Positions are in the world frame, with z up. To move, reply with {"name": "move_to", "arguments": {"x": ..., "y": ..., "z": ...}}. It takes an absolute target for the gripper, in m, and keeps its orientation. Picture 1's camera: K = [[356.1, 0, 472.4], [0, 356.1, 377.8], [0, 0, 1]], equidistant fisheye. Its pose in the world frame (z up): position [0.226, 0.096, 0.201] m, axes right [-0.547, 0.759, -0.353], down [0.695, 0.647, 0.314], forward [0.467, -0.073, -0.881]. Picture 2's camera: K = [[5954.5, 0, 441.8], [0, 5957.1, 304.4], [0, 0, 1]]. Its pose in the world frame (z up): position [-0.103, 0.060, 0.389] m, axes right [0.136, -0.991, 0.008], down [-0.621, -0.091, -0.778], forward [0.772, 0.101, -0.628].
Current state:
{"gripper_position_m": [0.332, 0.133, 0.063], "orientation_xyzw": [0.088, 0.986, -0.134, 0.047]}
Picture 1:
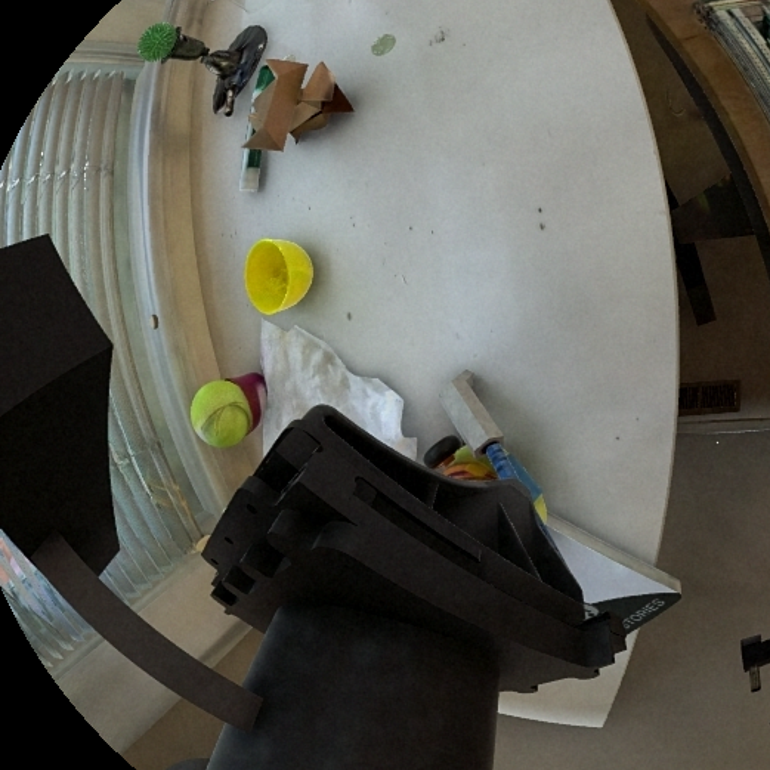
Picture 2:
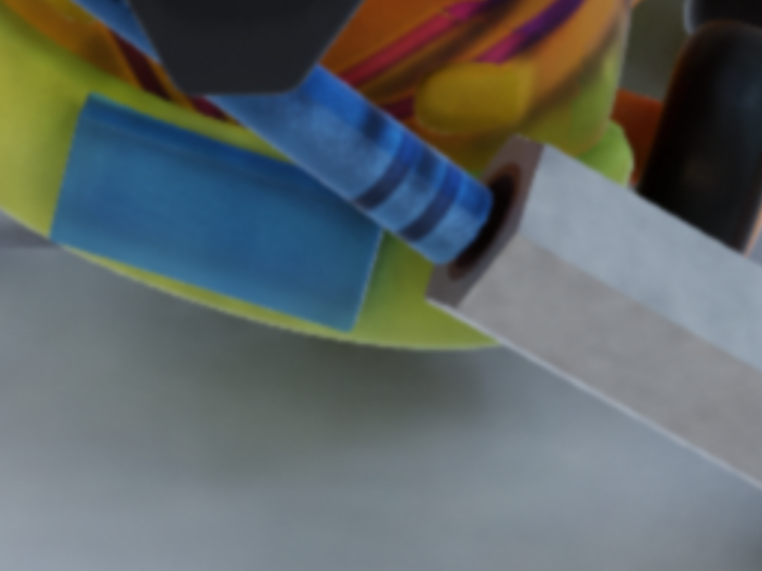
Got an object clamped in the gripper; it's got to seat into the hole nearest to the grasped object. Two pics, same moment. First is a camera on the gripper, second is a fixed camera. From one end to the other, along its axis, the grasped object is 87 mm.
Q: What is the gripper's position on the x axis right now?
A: 0.332 m

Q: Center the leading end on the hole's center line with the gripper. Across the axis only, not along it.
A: {"name": "move_to", "arguments": {"x": 0.333, "y": 0.133, "z": 0.064}}
